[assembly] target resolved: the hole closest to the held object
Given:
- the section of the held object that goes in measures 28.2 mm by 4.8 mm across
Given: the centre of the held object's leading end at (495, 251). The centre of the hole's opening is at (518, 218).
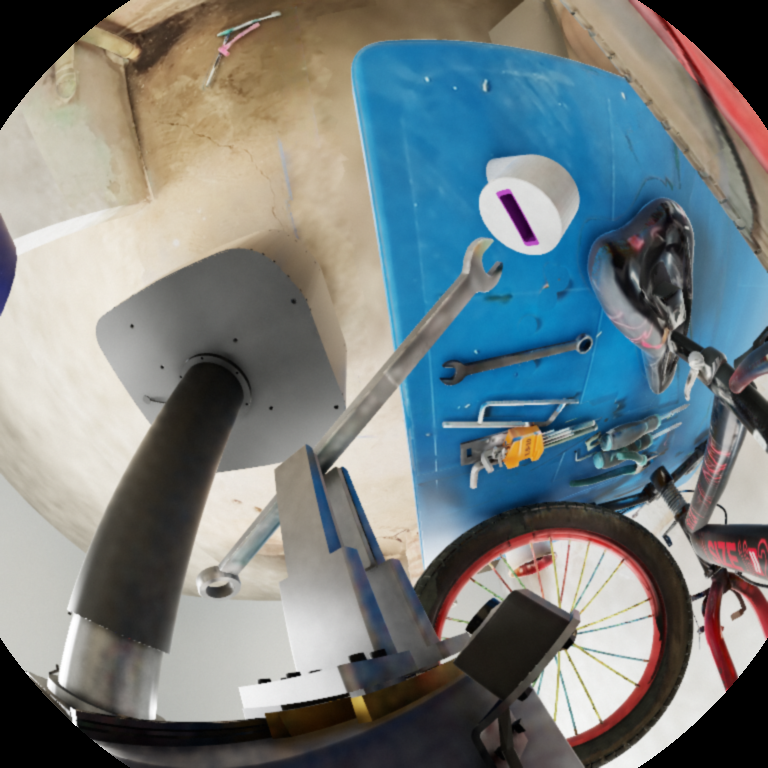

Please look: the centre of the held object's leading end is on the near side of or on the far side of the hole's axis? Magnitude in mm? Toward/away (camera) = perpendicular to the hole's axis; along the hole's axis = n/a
3.2 mm to the far side
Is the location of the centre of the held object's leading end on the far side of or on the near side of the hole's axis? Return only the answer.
Far side
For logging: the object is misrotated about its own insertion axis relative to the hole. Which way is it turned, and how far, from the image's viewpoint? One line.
clockwise 12 degrees
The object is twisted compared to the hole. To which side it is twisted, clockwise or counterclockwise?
Clockwise
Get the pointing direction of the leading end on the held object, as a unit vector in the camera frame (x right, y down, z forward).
[0.64, -0.76, 0.13]
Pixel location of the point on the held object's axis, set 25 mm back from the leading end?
(470, 280)
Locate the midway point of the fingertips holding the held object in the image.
(312, 470)
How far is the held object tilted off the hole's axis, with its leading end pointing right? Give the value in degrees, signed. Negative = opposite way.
1
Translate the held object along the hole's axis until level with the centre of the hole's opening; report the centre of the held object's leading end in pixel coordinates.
(518, 223)
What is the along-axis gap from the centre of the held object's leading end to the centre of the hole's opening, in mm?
29.7
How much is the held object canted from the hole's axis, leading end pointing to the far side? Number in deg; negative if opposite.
-3
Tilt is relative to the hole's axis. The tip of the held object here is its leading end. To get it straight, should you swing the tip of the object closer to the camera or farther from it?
farther
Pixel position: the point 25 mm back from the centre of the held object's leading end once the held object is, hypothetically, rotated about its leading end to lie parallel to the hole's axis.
(472, 280)
